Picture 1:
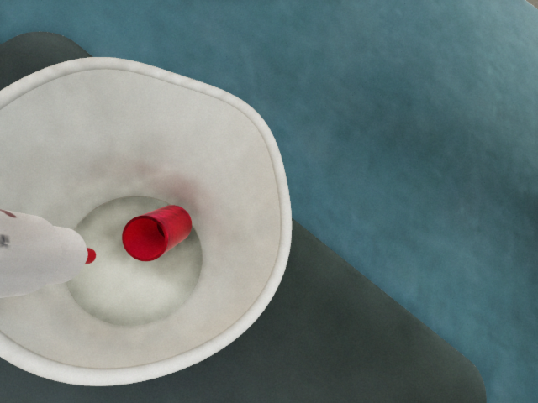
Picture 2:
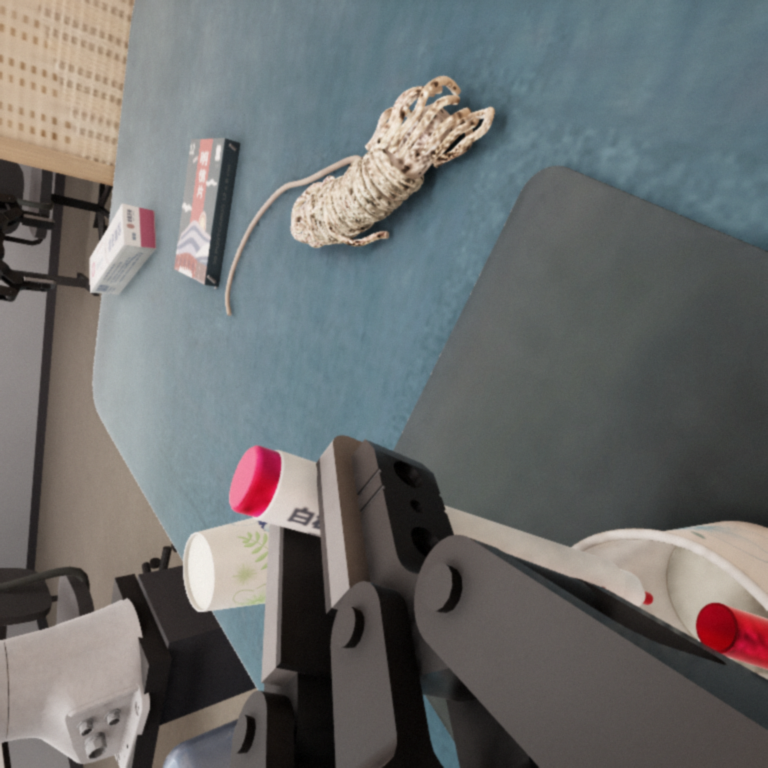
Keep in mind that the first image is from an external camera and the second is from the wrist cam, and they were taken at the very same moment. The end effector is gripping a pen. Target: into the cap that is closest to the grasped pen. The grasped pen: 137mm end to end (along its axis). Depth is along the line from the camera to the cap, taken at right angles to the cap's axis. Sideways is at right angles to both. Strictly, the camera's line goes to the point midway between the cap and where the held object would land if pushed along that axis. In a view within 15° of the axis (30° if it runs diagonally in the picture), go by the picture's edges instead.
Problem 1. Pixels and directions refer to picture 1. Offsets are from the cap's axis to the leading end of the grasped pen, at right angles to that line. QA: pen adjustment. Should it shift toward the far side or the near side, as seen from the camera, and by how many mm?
Near side, 0.9 mm
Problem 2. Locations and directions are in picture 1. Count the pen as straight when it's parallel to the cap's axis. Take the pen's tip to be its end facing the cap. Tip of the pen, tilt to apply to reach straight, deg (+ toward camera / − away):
8°
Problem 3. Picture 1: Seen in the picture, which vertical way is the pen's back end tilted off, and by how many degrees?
Up, 13°
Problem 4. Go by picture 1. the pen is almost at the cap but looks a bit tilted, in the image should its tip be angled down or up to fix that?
its tip should be angled up.
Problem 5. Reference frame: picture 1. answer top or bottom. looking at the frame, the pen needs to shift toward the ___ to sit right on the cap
bottom
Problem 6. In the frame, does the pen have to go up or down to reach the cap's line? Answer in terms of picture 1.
It has to go down in the frame.
